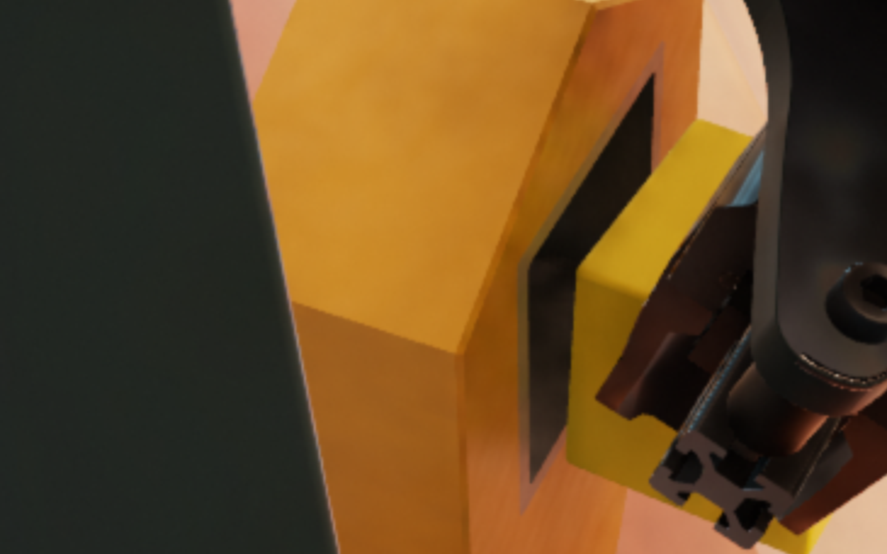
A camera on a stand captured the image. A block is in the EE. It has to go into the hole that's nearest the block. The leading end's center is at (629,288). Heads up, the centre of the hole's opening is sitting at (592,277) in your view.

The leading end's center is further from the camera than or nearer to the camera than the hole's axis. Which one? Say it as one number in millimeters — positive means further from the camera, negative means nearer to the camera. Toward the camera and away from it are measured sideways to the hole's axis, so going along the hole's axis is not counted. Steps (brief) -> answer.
Leading end at (629,288), hole at (592,277)
Gap along the axis ≈ 3.6 mm
Pushed straight in, it lands at (599,279)
Its miss has a component of 6.9 px further from the camera
Scale that way ≈ 2.45 px/mm
Offset = 6.9 / 2.45 = 2.8 mm
Final answer: 2.8
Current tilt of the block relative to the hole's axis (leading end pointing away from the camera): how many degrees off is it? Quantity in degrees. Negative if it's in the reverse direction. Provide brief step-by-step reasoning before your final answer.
If it were straight, the block would be seen about 75° from end-on
It's seen about 73° from end-on
Its rear end leans 75 - 73 = 2° nearer to the camera, so its leading end points further from the camera
Final answer: 2
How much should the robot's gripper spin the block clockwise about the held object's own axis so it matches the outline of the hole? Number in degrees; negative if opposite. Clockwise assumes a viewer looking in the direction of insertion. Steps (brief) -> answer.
Across its leading end, its midline runs from (621,381) to (637,188)
Matched to the hole, that would run from (624,378) to (634,191)
So it's rolled about 3° clockwise
Final answer: -3
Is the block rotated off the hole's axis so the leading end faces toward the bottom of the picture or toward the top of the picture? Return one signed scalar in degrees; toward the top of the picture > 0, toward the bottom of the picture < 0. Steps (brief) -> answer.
Leading end at (629,288)
10 mm back along its center line: (711,319)
If it were straight, that would be at (714,314)
The difference has a component of 5.9 px toward the bottom of the picture
At about 9.2 px/mm, that's 5.9 / 9.2 = 0.6 mm
Its rear end leans asin(0.6 / 10) = 3° that way, so its leading end points toward the top of the picture
Final answer: 3
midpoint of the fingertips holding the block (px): (770,338)
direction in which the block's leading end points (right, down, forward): [-0.88, -0.33, 0.34]
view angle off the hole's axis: 74°
